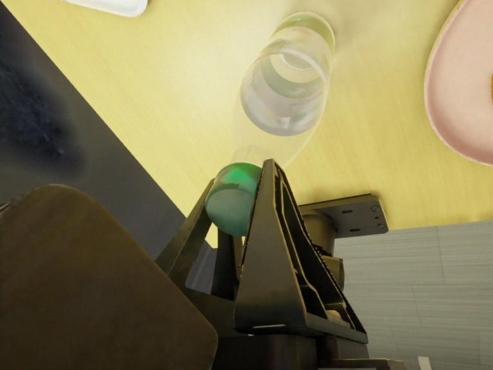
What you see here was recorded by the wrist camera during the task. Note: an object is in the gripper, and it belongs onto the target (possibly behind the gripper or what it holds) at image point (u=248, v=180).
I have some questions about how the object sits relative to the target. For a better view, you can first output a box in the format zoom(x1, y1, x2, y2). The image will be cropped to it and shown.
zoom(190, 140, 300, 250)
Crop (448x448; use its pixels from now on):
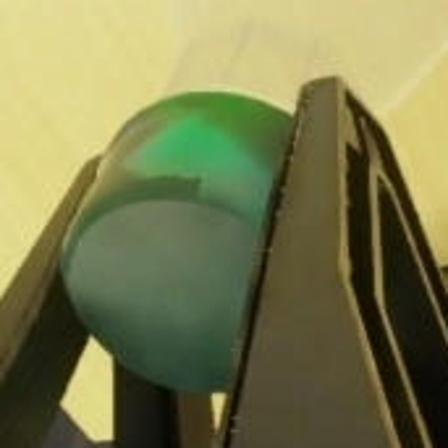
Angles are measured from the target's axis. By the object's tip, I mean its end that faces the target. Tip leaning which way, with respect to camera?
Away from the camera.
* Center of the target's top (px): [240, 164]
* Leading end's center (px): [226, 205]
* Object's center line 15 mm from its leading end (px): [195, 282]
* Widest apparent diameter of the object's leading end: 263 px
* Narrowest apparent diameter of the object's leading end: 208 px
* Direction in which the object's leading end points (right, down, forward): [0.22, -0.55, 0.80]
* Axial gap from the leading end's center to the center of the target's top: 5 mm
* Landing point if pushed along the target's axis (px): [237, 177]
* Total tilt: 8.7 degrees
